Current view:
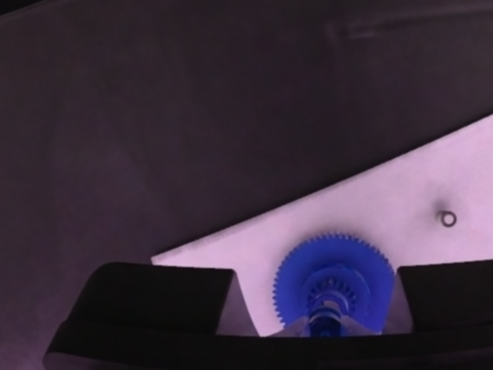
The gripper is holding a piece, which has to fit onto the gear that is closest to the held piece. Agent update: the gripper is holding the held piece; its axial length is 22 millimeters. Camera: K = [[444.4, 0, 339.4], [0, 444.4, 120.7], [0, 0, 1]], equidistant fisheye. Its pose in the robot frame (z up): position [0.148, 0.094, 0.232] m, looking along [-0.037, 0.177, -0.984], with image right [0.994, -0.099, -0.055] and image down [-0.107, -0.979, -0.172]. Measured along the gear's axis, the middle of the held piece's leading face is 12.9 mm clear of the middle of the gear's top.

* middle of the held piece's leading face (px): [325, 322]
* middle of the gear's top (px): [328, 312]
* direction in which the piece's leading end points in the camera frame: [-0.02, 0.16, 0.99]
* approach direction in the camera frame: [0.05, 0.17, 0.98]
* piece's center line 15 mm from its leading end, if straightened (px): [321, 333]
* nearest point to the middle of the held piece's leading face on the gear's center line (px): [326, 320]
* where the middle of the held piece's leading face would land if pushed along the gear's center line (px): [328, 314]
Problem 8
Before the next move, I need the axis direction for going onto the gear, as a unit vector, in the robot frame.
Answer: [0.00, 0.00, -1.00]
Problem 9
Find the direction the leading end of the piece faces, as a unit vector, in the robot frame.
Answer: [-0.08, 0.02, -1.00]
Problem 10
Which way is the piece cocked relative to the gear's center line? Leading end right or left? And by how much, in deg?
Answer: left, 5 degrees
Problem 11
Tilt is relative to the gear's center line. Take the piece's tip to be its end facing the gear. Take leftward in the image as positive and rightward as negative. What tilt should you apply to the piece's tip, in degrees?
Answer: -5°
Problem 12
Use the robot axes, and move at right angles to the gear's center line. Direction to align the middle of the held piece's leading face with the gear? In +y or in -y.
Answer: +y
